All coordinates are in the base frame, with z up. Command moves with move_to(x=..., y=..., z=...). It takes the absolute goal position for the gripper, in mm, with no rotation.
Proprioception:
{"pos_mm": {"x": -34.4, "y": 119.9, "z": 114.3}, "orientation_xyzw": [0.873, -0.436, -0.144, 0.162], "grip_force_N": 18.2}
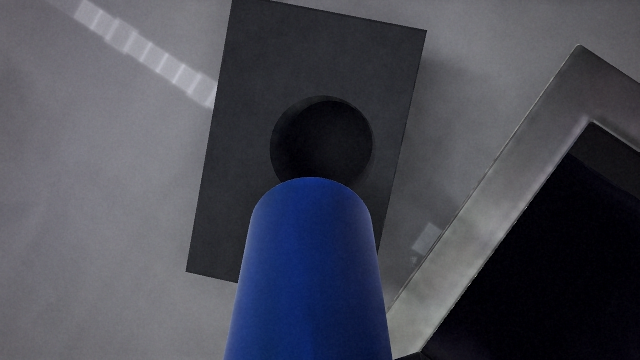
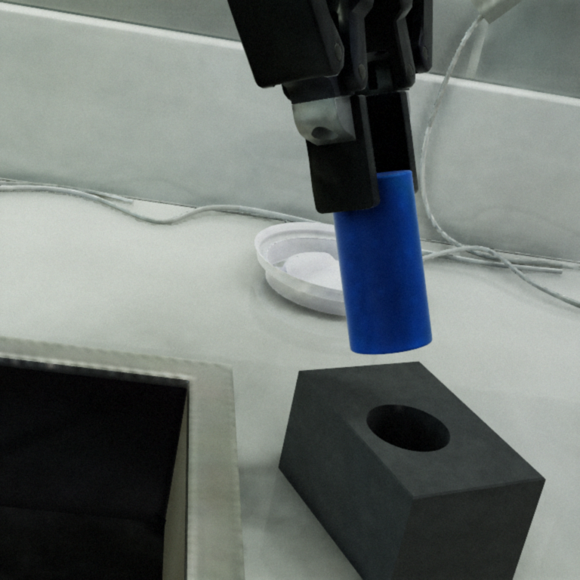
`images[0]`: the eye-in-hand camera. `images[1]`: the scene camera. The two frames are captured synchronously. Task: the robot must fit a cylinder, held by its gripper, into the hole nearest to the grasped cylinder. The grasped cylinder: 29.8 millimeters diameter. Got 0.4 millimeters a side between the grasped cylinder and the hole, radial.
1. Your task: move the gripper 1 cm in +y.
move_to(x=-34.4, y=129.9, z=114.3)

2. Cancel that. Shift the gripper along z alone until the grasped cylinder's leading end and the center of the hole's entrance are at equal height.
move_to(x=-34.4, y=119.9, z=90.5)
